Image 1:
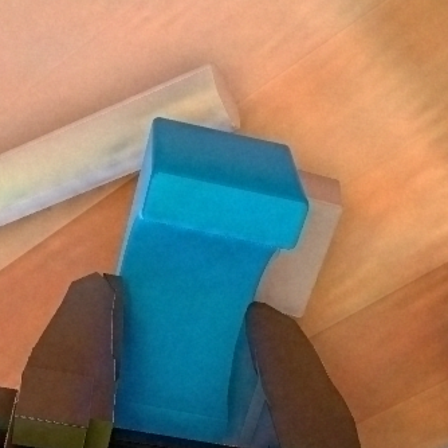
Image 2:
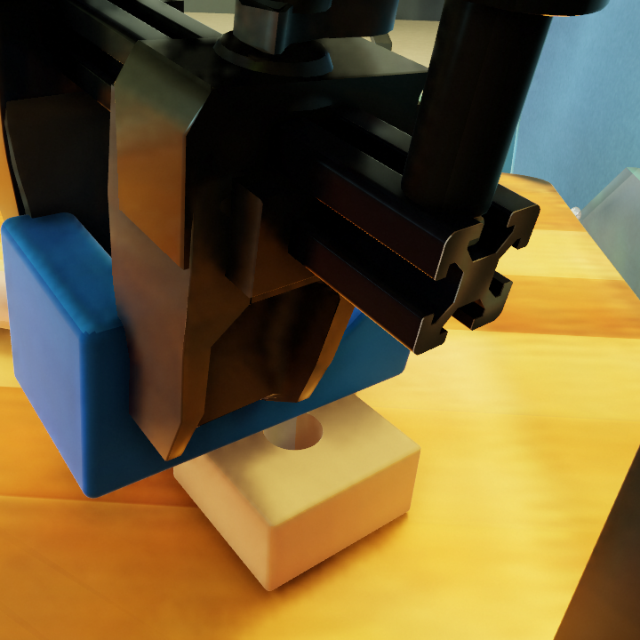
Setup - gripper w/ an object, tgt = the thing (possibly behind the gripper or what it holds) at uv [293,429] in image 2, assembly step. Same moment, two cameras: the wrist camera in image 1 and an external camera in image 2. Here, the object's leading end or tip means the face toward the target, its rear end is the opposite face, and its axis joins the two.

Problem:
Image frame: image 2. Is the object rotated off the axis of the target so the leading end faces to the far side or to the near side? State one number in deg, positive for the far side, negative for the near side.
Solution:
4

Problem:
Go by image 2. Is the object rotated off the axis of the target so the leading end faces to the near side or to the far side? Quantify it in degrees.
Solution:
far side, 4°

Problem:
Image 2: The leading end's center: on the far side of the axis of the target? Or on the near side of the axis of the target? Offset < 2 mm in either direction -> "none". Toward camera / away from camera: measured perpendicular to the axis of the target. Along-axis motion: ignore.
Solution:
far side

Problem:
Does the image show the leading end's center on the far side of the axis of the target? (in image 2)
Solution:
yes

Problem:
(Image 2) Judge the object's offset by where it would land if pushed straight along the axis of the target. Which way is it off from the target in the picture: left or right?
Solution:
Left

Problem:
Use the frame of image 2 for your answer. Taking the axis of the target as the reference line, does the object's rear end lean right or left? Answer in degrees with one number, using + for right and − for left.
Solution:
6

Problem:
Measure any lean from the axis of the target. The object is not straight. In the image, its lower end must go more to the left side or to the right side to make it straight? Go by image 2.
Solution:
right

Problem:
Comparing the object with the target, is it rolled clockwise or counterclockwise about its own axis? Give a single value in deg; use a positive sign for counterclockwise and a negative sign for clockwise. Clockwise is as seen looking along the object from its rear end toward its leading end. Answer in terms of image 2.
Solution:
-1
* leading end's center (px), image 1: (187, 255)
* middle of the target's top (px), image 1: (258, 248)
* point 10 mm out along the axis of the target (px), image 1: (257, 270)
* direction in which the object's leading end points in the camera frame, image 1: [0.01, -0.48, 0.88]
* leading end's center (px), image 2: (220, 377)
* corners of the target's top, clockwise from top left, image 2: (166, 414), (308, 355), (425, 444), (272, 529)
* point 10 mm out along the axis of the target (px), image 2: (296, 379)
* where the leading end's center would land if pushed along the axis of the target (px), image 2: (220, 391)
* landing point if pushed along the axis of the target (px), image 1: (188, 248)
